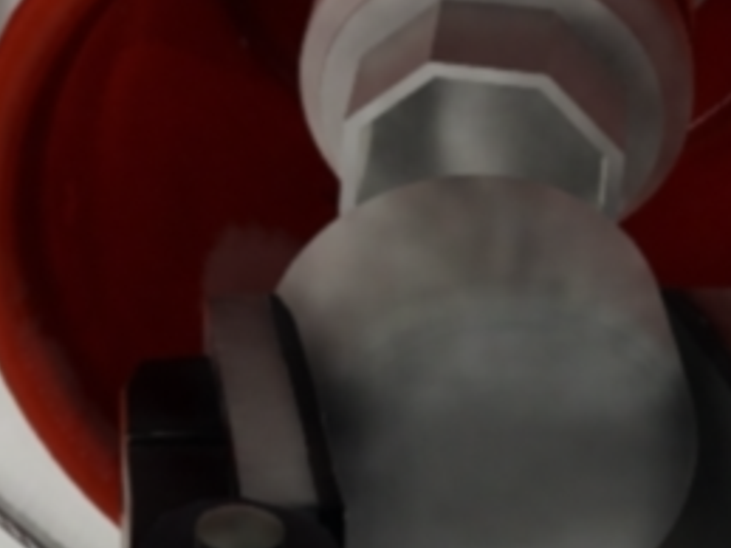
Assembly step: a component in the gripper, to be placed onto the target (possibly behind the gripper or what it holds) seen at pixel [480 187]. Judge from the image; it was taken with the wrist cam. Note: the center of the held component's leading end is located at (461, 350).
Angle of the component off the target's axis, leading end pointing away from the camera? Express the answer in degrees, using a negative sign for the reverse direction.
4
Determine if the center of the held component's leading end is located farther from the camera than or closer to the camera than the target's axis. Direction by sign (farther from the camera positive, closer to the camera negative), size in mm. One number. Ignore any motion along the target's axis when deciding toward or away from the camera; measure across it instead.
-0.4
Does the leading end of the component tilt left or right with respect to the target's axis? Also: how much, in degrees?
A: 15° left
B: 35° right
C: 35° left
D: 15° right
A
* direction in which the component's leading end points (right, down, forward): [0.02, -0.39, 0.92]
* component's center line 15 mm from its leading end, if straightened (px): (444, 475)
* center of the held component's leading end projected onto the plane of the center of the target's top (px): (484, 184)
